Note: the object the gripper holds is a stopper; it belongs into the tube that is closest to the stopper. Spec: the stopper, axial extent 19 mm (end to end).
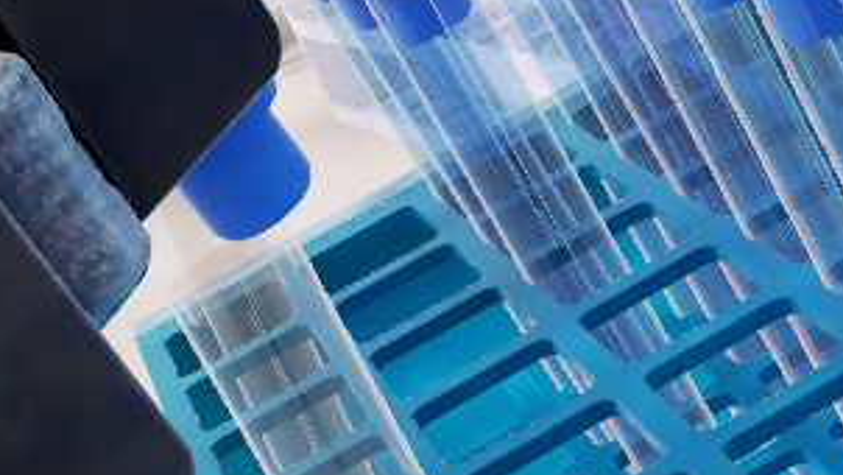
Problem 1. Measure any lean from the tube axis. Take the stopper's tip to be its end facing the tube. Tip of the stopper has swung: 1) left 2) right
2
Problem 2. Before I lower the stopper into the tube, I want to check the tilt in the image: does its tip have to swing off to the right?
No
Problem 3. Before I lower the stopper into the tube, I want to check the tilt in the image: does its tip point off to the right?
Yes
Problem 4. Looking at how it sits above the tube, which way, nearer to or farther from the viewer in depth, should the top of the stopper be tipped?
Away from the viewer
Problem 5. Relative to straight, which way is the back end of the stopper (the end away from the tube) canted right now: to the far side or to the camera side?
Camera side
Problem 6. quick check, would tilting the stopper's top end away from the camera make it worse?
no
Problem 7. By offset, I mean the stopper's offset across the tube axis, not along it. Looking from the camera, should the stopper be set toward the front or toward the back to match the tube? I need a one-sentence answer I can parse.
It should be set toward the front.
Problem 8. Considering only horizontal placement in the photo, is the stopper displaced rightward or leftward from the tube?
It's displaced rightward.
